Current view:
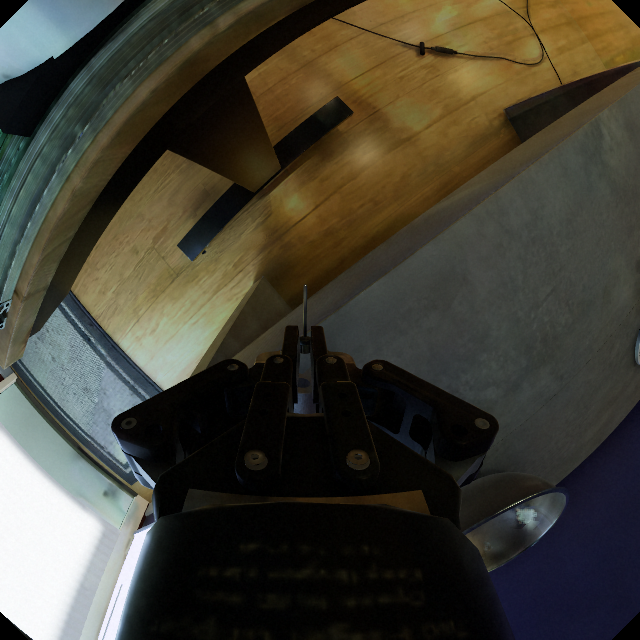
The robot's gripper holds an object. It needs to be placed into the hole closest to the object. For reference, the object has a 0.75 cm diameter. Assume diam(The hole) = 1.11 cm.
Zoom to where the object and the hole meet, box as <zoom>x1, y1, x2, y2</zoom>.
<zoom>230, 290, 360, 420</zoom>
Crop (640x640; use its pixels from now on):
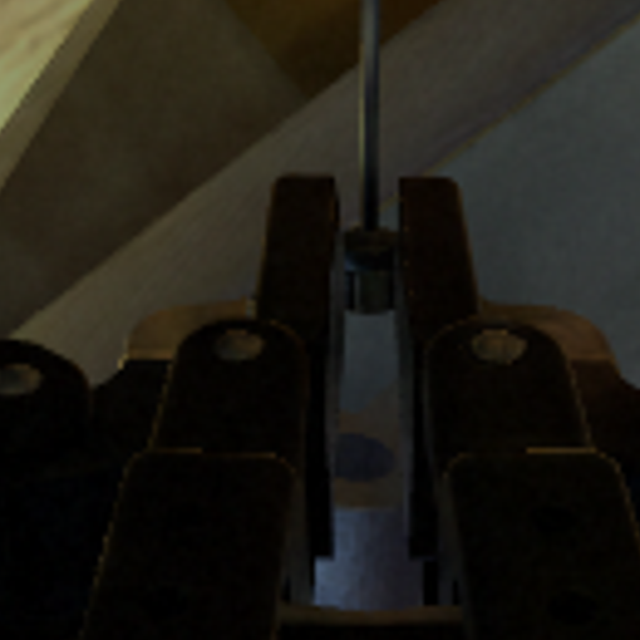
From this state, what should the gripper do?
Tilt the object's rear end 6.5° to the right, pivoting on its leading end. Move the object 3.2 mm away from the viewer. Then slide it straight in.
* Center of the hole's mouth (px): [351, 456]
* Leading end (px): [368, 302]
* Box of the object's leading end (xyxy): [335, 288, 401, 317]
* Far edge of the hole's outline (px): [354, 434]
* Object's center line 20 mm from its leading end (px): [369, 137]
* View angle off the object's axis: 63.6°
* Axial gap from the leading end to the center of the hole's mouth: 22.5 mm
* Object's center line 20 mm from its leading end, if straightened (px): [390, 137]
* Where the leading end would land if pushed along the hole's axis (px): [346, 469]
